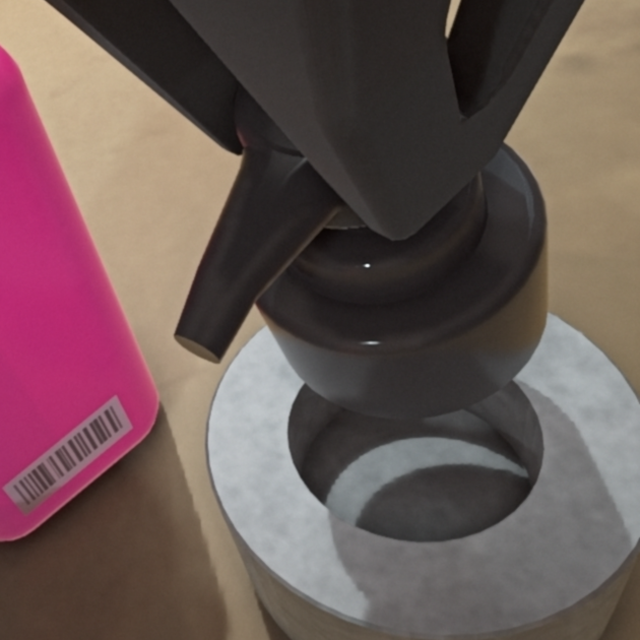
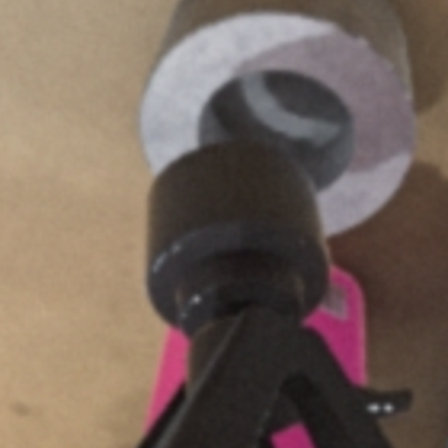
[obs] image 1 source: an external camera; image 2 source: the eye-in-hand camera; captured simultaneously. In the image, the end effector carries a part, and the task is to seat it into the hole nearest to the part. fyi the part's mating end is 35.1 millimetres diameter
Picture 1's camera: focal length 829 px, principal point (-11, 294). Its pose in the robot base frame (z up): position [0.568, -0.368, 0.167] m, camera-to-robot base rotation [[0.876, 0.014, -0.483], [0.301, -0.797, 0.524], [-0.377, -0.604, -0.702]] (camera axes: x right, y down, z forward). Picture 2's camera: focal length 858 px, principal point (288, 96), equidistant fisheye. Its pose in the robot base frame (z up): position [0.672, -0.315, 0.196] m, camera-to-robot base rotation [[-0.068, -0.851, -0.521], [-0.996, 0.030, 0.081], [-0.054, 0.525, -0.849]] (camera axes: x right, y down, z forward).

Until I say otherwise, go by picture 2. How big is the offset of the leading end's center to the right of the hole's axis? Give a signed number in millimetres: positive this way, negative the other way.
-7.3

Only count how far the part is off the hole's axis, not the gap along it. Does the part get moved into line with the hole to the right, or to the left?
right

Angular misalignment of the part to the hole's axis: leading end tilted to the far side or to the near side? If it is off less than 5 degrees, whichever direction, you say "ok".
ok

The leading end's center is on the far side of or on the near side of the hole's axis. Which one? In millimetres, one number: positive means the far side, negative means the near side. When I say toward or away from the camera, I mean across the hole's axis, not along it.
+2.1

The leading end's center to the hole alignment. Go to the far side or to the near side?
near side

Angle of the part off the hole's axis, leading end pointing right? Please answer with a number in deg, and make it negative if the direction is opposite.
-10.0

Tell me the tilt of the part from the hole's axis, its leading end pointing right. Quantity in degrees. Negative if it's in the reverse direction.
-10.0
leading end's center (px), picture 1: (400, 303)
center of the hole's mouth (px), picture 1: (407, 432)
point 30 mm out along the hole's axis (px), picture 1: (402, 322)
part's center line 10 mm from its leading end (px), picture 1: (390, 269)
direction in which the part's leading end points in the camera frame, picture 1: [0.50, 0.47, 0.73]
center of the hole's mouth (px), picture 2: (275, 138)
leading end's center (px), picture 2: (231, 208)
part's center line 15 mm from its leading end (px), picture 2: (236, 261)
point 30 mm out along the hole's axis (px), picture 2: (266, 224)
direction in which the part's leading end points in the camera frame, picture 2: [-0.11, -0.59, 0.80]
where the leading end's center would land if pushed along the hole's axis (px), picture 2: (242, 141)
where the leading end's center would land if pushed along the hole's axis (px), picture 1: (404, 390)
